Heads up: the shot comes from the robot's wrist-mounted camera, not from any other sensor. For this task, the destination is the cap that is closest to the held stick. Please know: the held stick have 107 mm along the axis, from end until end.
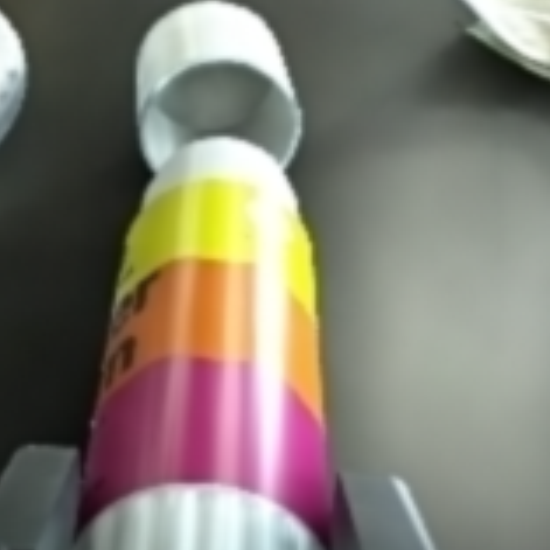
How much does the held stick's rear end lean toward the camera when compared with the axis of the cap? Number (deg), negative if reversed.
1
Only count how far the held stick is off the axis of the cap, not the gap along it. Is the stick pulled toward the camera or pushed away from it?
pushed
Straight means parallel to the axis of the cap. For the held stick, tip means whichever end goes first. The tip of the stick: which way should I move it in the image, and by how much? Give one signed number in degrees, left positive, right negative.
6°
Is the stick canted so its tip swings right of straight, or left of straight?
Right
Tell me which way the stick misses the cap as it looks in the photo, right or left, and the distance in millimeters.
Left, 2 millimeters
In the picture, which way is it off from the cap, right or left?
left
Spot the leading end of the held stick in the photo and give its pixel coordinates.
(220, 199)
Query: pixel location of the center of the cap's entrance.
(219, 129)
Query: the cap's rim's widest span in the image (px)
151 px
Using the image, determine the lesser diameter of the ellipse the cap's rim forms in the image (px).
134 px
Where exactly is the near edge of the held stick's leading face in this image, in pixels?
(209, 136)
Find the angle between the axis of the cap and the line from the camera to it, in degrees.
26 deg
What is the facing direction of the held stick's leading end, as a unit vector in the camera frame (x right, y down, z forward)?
[0.09, -0.44, 0.89]
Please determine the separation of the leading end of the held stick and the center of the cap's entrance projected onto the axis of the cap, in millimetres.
24 mm
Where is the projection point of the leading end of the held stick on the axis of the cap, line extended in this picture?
(230, 190)
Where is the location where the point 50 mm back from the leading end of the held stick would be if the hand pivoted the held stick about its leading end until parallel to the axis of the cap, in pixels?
(250, 376)
